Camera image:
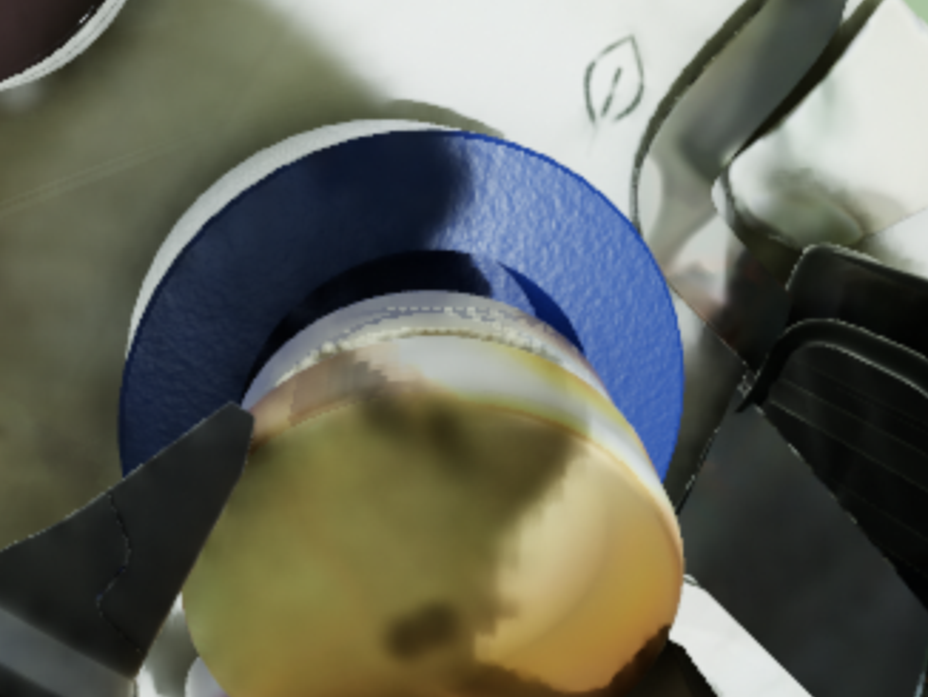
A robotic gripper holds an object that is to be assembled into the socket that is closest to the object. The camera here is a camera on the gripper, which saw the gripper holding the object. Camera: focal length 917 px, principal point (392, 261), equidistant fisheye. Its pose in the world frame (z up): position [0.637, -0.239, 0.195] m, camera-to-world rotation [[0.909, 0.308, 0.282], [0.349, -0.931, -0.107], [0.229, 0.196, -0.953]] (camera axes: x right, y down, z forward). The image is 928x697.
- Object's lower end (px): (427, 473)
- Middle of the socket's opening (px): (423, 432)
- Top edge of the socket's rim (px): (424, 249)
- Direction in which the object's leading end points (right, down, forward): [0.00, -0.31, 0.95]
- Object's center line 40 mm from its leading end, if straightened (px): (505, 591)
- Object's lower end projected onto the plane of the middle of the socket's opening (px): (401, 433)
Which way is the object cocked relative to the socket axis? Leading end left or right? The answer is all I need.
Right
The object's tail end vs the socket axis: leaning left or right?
Left
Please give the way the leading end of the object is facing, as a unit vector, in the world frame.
[0.18, 0.19, -0.97]
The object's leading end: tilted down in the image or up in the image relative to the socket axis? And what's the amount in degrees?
Up, 7°
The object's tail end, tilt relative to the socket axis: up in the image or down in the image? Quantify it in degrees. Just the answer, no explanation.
Down, 7°
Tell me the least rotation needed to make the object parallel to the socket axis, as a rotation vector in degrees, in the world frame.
[-11, 10, 0]
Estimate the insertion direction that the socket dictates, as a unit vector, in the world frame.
[0.00, 0.00, -1.00]
